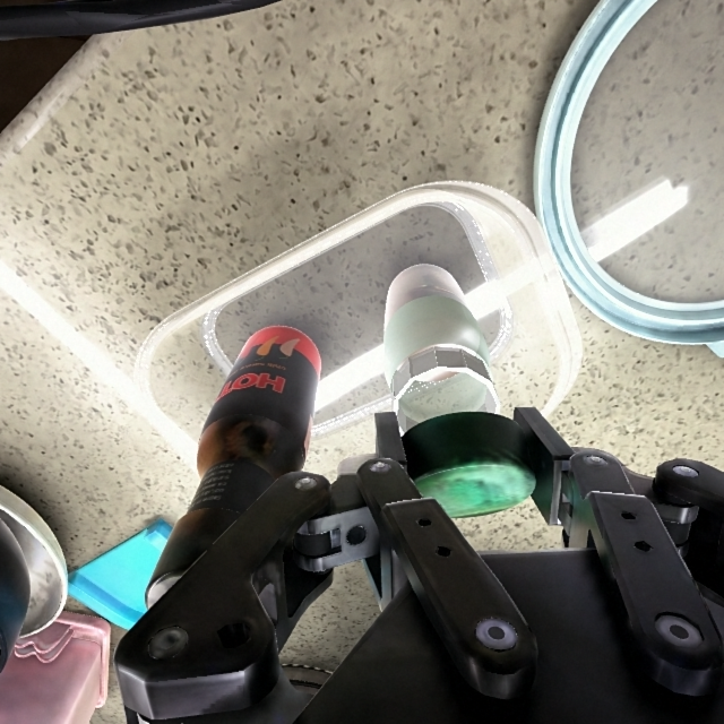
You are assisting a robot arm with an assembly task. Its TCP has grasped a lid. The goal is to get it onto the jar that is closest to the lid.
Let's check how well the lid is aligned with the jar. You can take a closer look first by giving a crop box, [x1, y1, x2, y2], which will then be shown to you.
[350, 290, 580, 520]
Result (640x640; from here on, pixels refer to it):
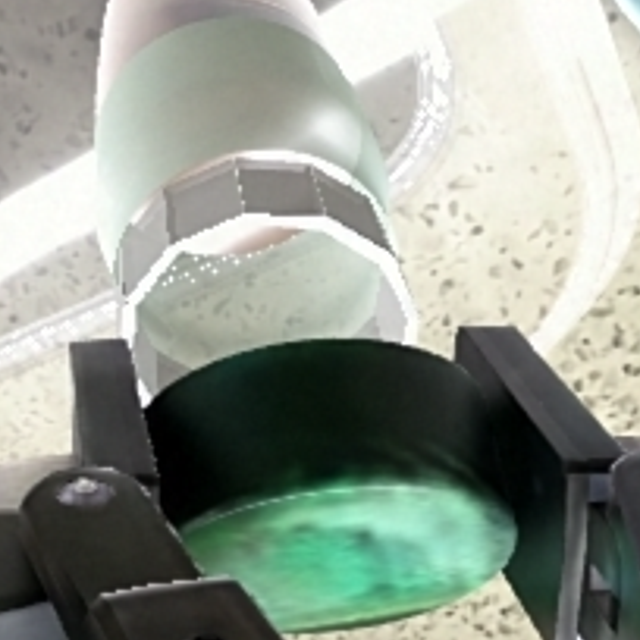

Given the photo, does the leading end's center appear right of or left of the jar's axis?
right

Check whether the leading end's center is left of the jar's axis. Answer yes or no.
no

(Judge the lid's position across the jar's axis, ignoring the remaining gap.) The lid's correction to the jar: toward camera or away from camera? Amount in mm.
Toward camera, 7.3 mm.

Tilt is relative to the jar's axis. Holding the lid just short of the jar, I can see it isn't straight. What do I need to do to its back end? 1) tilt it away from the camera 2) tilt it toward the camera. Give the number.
2

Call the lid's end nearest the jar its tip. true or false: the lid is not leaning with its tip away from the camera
true

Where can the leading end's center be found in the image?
(304, 429)

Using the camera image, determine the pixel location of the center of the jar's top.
(267, 342)

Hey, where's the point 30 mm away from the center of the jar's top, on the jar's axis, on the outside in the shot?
(302, 513)

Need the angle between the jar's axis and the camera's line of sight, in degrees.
35.7

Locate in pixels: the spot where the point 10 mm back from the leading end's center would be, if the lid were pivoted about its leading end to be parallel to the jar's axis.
(316, 486)

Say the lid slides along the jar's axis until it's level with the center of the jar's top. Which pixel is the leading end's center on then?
(294, 387)

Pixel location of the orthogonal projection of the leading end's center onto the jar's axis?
(275, 383)
